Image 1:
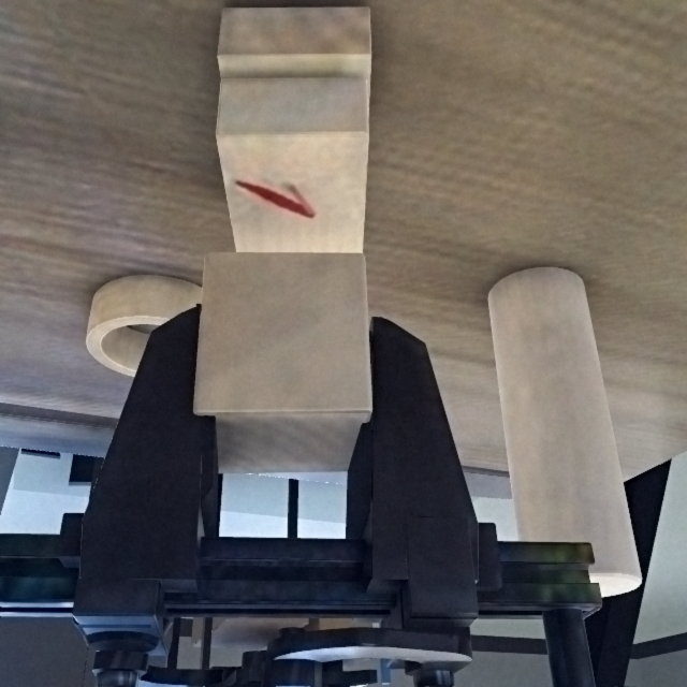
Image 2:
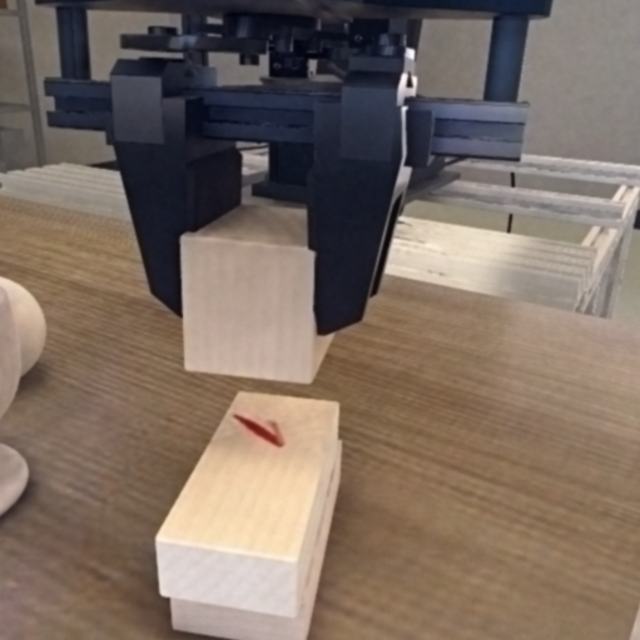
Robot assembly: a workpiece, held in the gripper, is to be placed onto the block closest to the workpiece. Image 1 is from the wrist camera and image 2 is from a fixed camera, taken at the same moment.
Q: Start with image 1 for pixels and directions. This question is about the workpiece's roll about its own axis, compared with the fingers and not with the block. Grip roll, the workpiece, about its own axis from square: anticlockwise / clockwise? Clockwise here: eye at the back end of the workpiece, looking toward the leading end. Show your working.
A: Across its leading end, its midline runs from (209, 293) to (359, 297)
Square in the fingers, that would run from (209, 291) to (358, 299)
So it's rolled about 3° anticlockwise
=> Anticlockwise

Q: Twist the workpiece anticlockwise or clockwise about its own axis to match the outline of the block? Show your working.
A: Across its leading end, its midline runs from (209, 293) to (359, 297)
Matched to the block, that would run from (210, 295) to (359, 295)
So it's rolled about 3° clockwise
=> Anticlockwise

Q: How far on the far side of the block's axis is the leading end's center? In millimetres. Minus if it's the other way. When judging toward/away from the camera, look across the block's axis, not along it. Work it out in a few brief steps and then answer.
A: Image 1: leading end at (284, 295), block at (298, 232)
Image 2: leading end at (265, 349), block at (262, 458)
Let g be the gap along the axis, d the offset away from image 1's camera, and s the offset to the right in image 1
s ≈ -2.4 mm
In image 1 it looks 12.1 mm out along the axis: 0.79 g + 0.61 d + 0.01 s = 12.1
In image 2 it looks 25.0 mm out along the axis: 0.81 g - 0.56 d - 0.18 s = 25.0
Solving: g = 23.3 mm, d = -10.2 mm
=> -10.2

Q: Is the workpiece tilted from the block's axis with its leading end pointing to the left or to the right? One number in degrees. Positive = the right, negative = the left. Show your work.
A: Leading end at (284, 295)
30 mm back along its center line: (279, 440)
If it were straight, that would be at (280, 440)
The difference has a component of 0.3 px to the left
At about 5.76 px/mm, that's 0.3 / 5.76 = 0.1 mm
Its back end leans asin(0.1 / 30) = 0° that way
=> 0
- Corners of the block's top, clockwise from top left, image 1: (213, 133), (371, 134), (360, 305), (244, 305)
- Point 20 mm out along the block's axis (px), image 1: (296, 310)
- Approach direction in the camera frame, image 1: [-0.01, -0.87, 0.49]
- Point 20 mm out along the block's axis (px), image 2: (262, 383)
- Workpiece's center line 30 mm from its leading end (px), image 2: (265, 227)
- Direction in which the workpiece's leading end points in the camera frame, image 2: [-0.02, 0.93, 0.38]
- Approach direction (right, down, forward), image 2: [-0.03, 0.93, 0.38]
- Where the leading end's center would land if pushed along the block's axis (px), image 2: (265, 432)
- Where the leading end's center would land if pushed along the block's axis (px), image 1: (287, 201)
